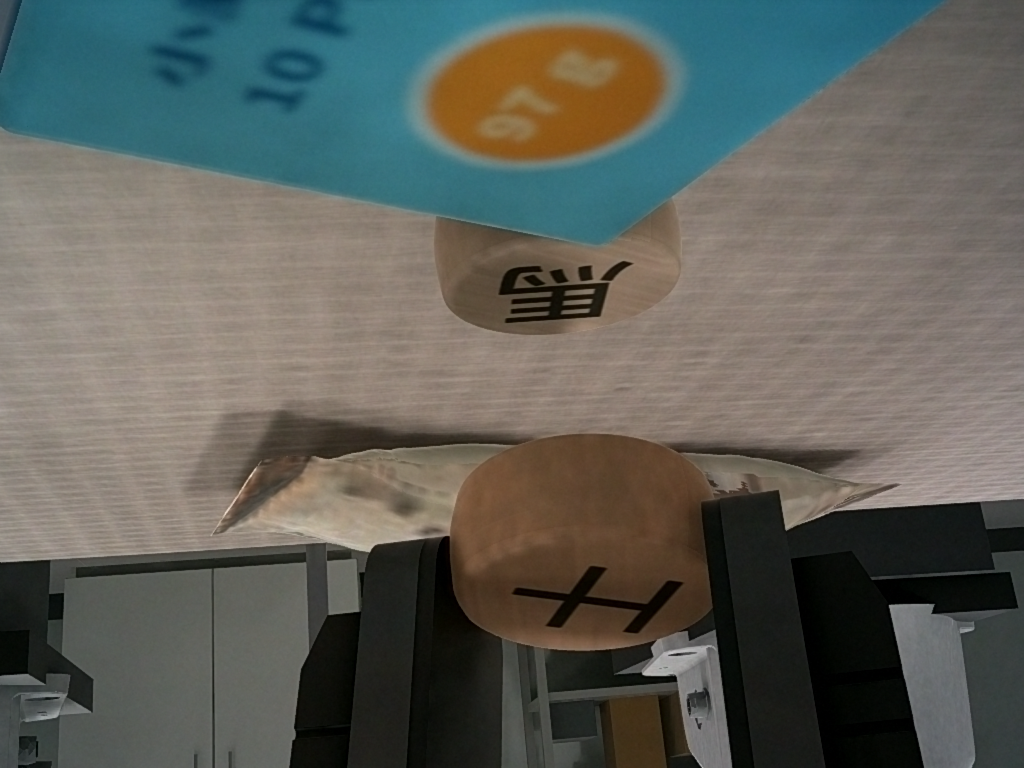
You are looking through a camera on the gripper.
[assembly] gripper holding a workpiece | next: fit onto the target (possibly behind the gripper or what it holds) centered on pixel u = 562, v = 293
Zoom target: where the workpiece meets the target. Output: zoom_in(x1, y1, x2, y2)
zoom_in(300, 200, 820, 720)
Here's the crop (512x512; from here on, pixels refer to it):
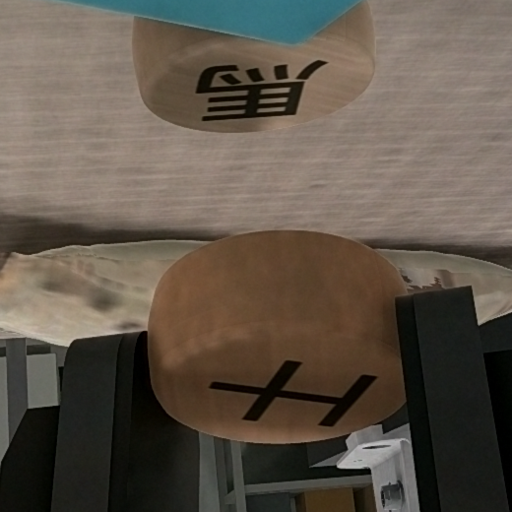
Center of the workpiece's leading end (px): (279, 294)
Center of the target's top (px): (258, 91)
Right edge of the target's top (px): (377, 77)
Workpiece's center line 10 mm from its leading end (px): (283, 388)
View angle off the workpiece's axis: 60°
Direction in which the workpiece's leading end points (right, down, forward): [0.00, -0.81, 0.59]
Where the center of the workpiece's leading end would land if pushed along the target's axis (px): (256, 91)
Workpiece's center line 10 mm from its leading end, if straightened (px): (290, 397)

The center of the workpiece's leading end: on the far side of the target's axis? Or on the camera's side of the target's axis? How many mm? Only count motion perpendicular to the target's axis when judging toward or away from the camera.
Camera's side, 0.1 mm

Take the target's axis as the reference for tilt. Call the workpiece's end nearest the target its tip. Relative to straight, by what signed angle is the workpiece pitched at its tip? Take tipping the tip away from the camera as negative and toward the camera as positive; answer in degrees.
-17°

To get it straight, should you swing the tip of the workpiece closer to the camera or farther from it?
closer
